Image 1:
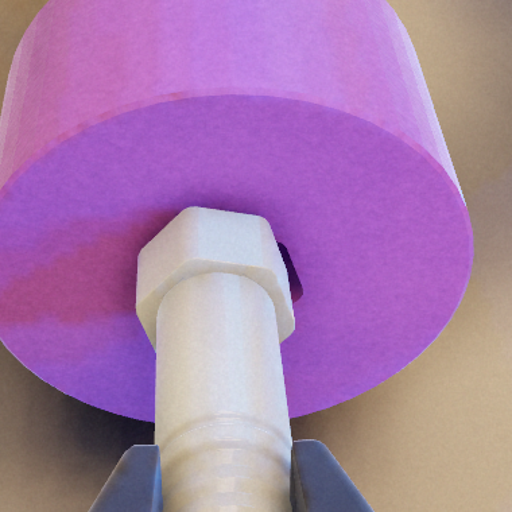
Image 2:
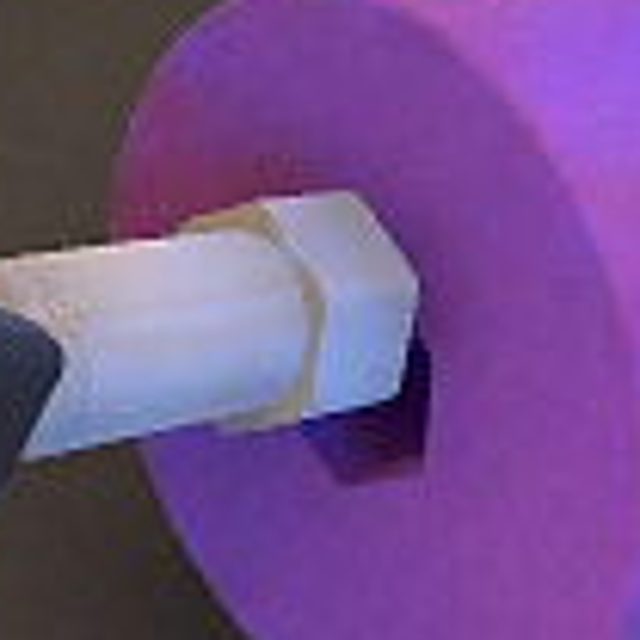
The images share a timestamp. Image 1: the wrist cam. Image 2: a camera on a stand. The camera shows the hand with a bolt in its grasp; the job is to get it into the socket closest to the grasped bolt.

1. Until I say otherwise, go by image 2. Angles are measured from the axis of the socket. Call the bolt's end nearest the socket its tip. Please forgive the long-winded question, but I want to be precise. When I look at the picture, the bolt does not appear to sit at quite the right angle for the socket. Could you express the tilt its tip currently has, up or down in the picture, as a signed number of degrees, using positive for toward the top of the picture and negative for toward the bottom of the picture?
-6°

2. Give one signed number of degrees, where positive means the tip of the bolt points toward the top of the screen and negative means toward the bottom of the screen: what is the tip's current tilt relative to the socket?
-6

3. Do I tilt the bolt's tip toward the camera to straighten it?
Yes.

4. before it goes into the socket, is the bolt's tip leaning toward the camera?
no

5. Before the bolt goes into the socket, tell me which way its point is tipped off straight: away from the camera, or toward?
Away

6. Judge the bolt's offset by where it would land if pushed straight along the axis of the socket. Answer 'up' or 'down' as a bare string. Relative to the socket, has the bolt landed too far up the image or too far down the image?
up

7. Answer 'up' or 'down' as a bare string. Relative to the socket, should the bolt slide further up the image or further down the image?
down

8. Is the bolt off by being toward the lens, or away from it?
Toward the lens, 4.9 mm.
